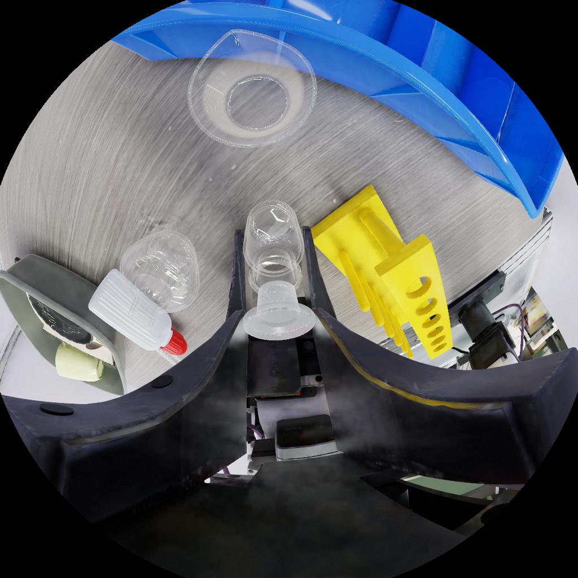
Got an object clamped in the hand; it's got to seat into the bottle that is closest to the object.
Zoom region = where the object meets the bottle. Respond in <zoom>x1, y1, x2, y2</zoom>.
<zoom>230, 240, 330, 340</zoom>
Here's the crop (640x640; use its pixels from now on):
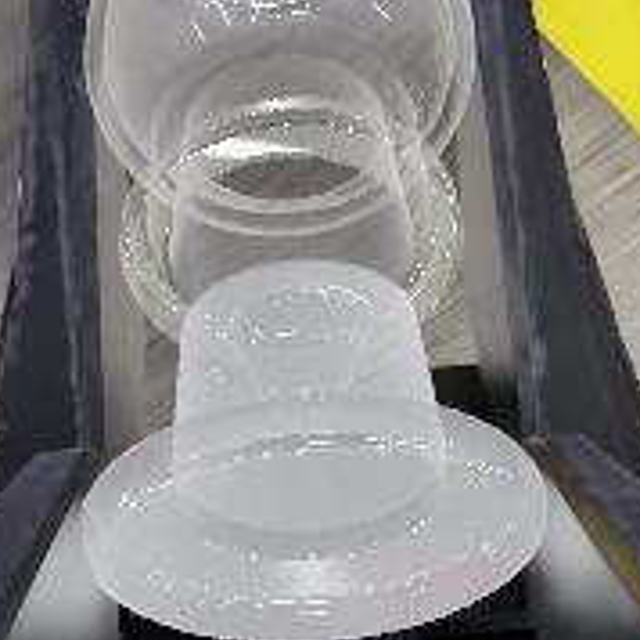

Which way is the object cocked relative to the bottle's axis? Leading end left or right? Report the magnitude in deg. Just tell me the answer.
0°

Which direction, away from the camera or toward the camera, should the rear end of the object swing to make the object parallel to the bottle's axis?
Toward

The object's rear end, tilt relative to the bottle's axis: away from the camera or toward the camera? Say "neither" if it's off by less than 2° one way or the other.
Away

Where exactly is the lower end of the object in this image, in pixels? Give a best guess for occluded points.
(299, 332)

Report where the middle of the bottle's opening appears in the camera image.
(292, 258)

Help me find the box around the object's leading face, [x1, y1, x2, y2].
[181, 258, 417, 396]

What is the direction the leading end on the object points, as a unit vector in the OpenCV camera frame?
[-0.09, -0.81, 0.58]

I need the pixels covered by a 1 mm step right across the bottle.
10.4

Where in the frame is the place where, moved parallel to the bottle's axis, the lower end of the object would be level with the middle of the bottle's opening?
(294, 258)

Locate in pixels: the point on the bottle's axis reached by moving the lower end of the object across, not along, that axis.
(297, 331)

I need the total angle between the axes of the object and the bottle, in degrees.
9°
